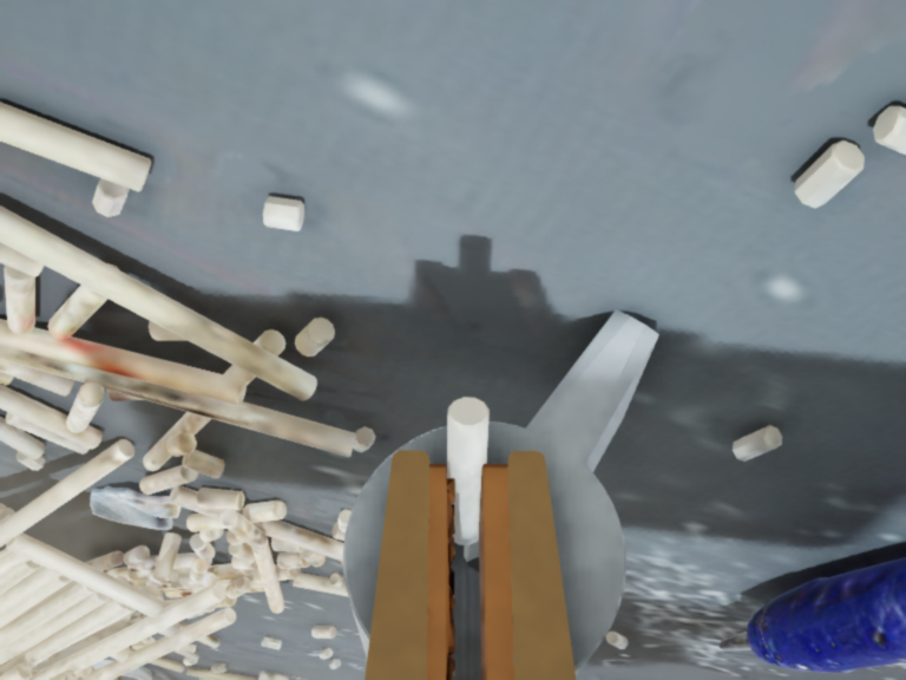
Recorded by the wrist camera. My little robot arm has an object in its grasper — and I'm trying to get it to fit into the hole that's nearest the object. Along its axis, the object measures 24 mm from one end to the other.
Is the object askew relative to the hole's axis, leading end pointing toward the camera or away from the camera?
toward
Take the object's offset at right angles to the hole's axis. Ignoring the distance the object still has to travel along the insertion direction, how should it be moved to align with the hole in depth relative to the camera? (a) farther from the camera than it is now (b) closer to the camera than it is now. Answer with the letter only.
a
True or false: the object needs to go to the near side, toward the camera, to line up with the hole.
False
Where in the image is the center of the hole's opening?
[485, 551]
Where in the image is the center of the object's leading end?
[464, 530]
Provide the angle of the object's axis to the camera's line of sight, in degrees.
34°
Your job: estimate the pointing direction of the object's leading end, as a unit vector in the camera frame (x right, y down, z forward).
[-0.01, 0.70, 0.72]
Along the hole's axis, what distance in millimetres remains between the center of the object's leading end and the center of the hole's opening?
11 mm
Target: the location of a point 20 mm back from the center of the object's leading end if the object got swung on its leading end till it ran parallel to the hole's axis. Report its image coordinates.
[470, 480]
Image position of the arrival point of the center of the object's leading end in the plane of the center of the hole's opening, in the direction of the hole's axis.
[462, 554]
